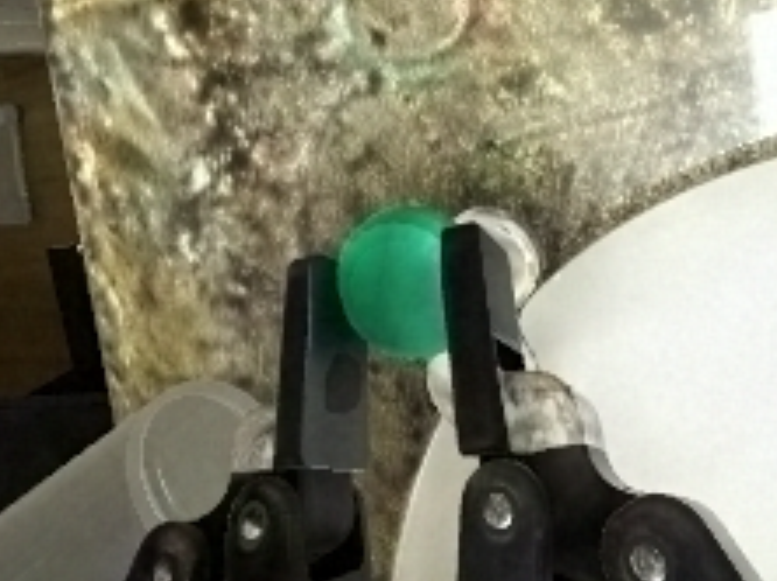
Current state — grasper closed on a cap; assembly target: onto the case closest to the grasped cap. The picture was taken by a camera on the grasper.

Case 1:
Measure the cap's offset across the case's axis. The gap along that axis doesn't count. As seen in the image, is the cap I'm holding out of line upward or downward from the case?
upward
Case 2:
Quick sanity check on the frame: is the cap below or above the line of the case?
Above
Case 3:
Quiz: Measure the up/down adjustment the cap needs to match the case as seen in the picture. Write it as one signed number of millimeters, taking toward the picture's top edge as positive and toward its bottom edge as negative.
-10 mm
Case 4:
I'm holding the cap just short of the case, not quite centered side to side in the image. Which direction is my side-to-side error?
Leftward.
